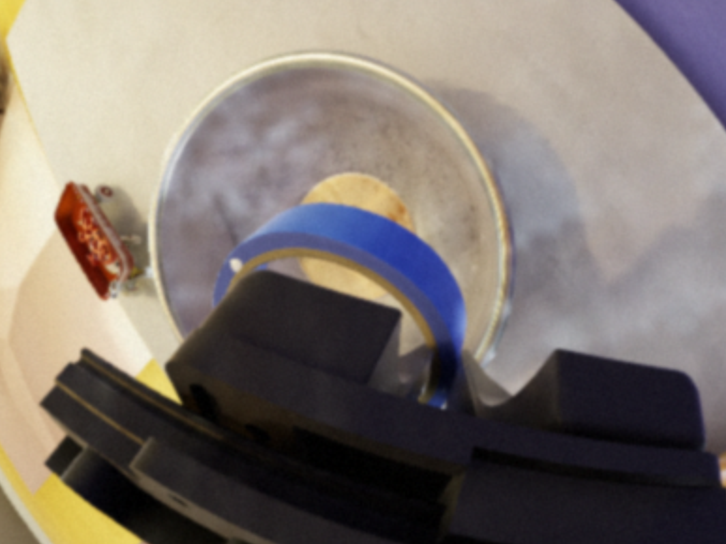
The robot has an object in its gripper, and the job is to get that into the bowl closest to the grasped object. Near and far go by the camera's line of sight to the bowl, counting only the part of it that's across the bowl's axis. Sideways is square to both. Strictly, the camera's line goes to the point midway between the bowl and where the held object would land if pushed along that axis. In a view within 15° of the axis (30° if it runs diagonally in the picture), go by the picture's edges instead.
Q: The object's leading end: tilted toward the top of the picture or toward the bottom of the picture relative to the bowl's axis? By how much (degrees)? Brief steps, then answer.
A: Leading end at (345, 314)
10 mm back along its center line: (336, 328)
If it were straight, that would be at (336, 322)
The difference has a component of 6.5 px toward the bottom of the picture
At about 2.61 px/mm, that's 6.5 / 2.61 = 2.5 mm
Its tail end leans asin(2.5 / 10) = 14° that way, so its leading end points toward the top of the picture
=> Up, 14°

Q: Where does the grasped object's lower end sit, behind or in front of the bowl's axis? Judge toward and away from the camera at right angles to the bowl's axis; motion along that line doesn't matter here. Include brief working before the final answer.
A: Leading end at (345, 314), bowl at (297, 262)
Gap along the axis ≈ 23.6 mm
Pushed straight in, it lands at (364, 298)
Its miss has a component of 39.7 px toward the viewer
Scale that way ≈ 1.95 px/mm
Offset = 39.7 / 1.95 = 20.4 mm
=> In front

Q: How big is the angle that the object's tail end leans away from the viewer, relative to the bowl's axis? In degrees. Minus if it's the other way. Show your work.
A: Leading end at (345, 314)
10 mm back along its center line: (336, 328)
If it were straight, that would be at (336, 322)
The difference has a component of 3.8 px away from the viewer
At about 2.3 px/mm, that's 3.8 / 2.3 = 1.7 mm
Its tail end leans asin(1.7 / 10) = 10° that way, so its leading end points toward the viewer
=> 10

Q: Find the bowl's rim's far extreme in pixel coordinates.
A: (181, 333)

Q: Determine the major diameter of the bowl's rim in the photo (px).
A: 380 px

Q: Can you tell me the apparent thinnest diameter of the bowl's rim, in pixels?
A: 338 px

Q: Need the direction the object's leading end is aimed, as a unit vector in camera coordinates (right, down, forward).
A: [0.32, -0.33, 0.89]
